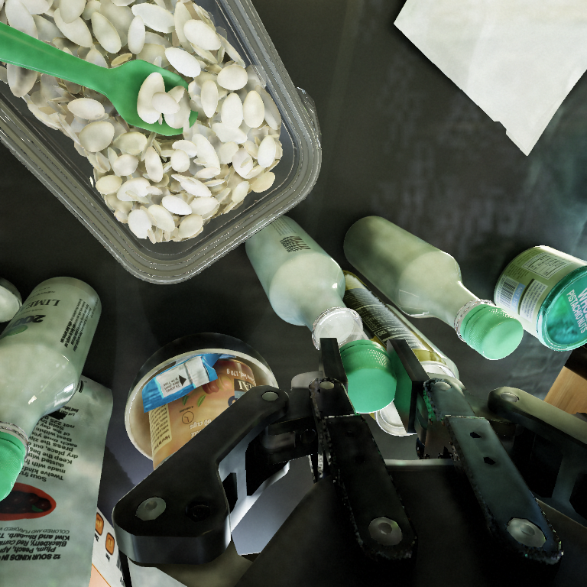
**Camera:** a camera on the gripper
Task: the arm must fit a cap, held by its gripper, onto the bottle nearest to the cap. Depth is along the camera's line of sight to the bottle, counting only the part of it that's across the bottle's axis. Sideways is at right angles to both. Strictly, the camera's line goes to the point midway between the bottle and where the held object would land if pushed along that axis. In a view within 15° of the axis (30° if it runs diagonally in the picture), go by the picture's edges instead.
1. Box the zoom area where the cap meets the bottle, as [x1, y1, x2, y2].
[300, 290, 410, 400]
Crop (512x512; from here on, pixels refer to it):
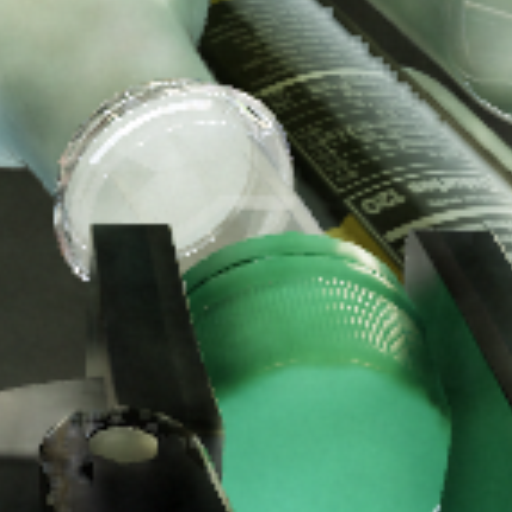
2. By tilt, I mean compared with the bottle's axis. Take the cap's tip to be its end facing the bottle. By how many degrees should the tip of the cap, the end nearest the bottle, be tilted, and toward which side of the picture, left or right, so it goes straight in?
14° to the left
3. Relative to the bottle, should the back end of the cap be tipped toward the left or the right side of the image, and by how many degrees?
Toward the right side, 14 degrees
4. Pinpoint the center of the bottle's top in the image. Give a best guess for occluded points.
[236, 281]
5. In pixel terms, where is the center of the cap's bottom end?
[281, 341]
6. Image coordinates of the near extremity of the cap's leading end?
[218, 247]
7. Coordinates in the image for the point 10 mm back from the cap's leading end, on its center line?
[298, 410]
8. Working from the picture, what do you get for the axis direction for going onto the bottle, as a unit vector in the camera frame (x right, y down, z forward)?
[-0.27, -0.43, 0.86]
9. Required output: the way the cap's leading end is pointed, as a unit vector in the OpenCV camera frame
[0.00, -0.46, 0.89]
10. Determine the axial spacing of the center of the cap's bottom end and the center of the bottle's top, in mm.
10.5
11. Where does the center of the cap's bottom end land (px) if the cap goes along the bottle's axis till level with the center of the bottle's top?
[236, 280]
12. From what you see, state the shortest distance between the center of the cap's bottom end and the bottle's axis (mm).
0.2
